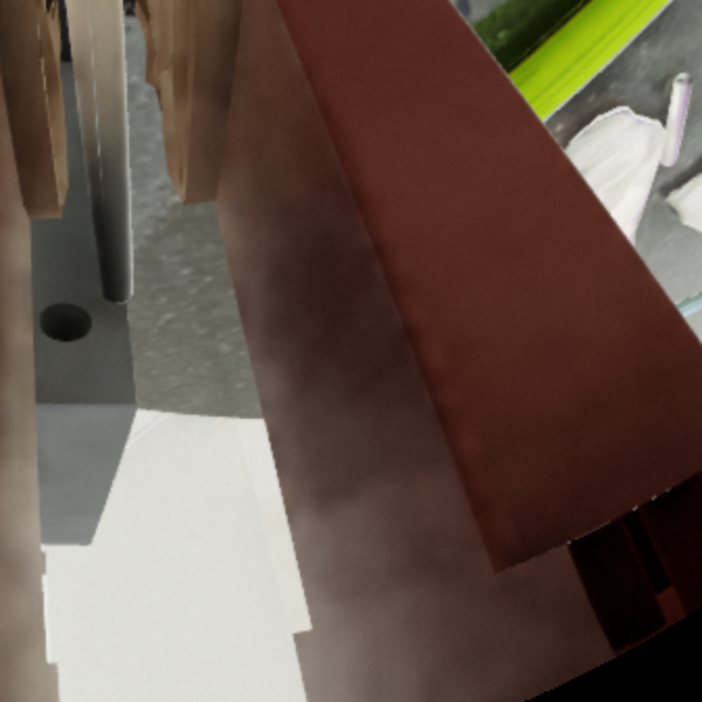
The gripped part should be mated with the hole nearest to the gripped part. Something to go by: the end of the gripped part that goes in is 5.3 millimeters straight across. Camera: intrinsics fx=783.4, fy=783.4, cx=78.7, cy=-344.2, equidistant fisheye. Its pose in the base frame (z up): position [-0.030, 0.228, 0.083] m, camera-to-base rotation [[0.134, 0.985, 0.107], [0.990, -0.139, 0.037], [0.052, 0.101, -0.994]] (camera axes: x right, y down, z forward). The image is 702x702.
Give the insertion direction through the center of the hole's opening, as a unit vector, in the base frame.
[0.98, -0.22, 0.00]
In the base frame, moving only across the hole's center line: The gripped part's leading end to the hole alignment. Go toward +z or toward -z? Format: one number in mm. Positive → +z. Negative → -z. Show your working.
Move to the right ≈ -6.2 mm, along [0.22, 0.96, 0.19]
Move away from the viewer ≈ -3.9 mm, along [0.04, 0.19, -0.98]
z: -6.2 × 0.19 + -3.9 × -0.98 = 2.6 mm
So: +2.6
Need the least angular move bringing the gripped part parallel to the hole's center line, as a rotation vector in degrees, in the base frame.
[0, 0, -9]
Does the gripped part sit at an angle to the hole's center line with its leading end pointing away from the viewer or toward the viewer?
Away
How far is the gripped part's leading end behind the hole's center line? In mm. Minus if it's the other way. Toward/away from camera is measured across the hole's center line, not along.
+3.9
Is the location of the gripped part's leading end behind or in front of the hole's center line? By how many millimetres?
Behind, 3.9 mm
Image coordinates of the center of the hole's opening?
(65, 322)
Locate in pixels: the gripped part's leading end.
(118, 297)
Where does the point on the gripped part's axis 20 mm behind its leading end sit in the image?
(110, 202)
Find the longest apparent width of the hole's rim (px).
54 px
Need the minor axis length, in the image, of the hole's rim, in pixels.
38 px
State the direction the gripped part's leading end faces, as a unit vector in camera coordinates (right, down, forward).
[0.07, 0.99, 0.10]
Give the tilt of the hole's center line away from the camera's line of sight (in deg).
36°
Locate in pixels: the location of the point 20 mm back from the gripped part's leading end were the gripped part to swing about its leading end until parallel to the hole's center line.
(137, 200)
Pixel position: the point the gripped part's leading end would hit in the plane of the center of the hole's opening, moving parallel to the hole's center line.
(115, 307)
